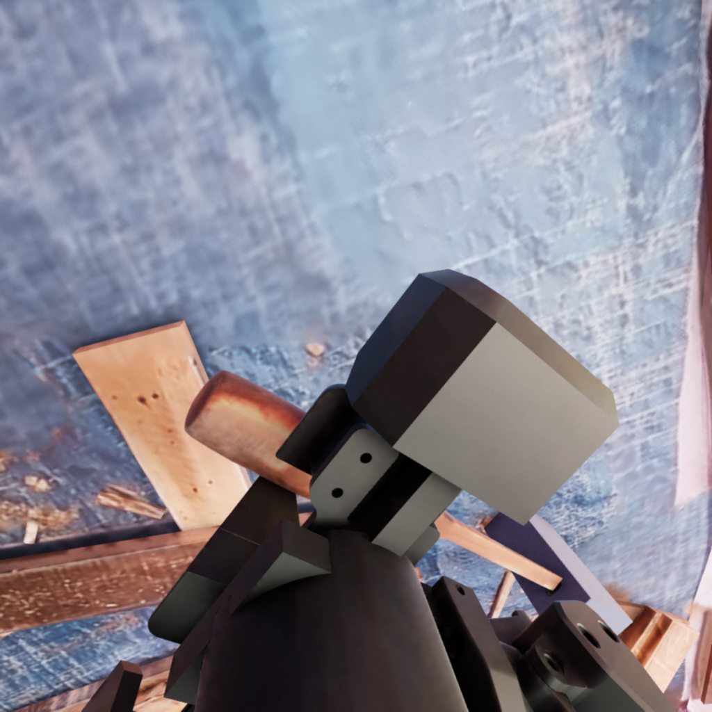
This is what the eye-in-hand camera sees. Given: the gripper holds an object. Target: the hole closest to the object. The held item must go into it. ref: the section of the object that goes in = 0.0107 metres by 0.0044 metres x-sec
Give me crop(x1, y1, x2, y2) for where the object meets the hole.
crop(510, 530, 610, 630)
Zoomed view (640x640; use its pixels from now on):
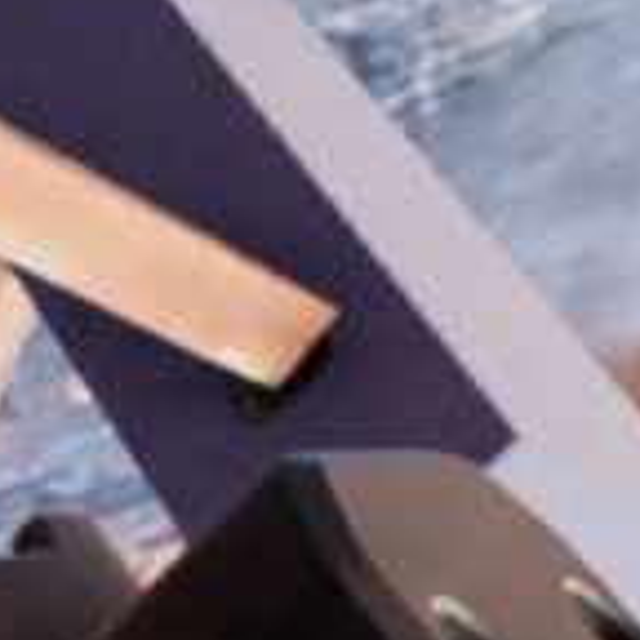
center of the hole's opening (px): [279, 367]
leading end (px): [304, 347]
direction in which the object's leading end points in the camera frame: [0.77, 0.53, 0.37]
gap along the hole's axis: 6.9 mm
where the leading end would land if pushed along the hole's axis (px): [342, 368]
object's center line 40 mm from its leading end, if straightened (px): [65, 216]
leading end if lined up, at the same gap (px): [240, 346]
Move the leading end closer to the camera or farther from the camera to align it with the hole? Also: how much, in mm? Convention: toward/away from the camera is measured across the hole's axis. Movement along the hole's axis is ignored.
farther, 6.2 mm
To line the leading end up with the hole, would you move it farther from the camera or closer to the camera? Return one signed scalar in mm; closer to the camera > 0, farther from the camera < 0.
-6.2
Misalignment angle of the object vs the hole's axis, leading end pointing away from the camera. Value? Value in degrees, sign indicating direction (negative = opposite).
-1
